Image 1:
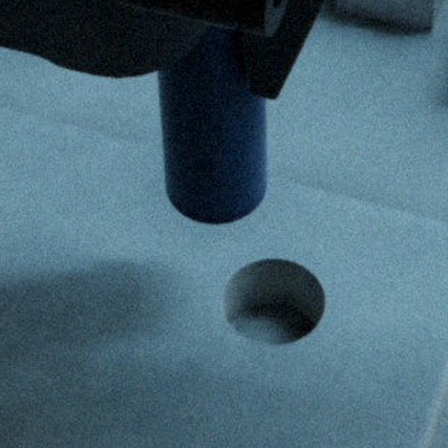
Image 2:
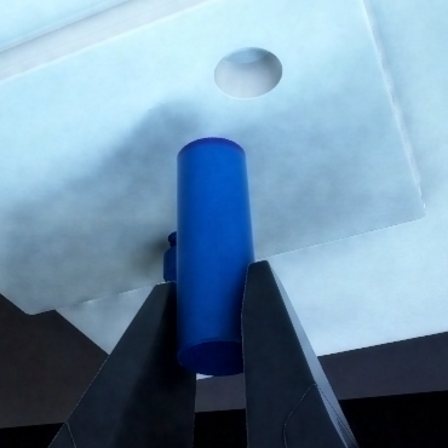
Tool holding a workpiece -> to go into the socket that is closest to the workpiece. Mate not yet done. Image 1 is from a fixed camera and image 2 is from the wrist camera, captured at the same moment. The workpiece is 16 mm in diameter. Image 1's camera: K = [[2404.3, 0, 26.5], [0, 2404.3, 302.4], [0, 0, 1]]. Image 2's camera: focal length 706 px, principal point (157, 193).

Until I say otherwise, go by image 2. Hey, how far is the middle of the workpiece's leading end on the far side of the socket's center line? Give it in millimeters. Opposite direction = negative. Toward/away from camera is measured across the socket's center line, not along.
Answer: 1.0
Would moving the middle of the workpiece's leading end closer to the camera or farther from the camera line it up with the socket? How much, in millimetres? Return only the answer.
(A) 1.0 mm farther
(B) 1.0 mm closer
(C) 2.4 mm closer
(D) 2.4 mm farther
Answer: B
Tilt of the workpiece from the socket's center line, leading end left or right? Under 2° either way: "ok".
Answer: ok
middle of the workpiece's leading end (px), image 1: (216, 184)
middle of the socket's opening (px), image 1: (273, 301)
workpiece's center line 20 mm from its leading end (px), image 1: (213, 106)
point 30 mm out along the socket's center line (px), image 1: (274, 195)
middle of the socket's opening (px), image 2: (248, 74)
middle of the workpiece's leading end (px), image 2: (211, 159)
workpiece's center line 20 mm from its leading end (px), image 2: (214, 231)
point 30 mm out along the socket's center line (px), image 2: (258, 166)
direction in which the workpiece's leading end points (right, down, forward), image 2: [0.01, -0.79, 0.62]
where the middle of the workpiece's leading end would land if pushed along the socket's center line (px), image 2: (206, 82)
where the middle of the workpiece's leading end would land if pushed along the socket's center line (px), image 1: (218, 274)
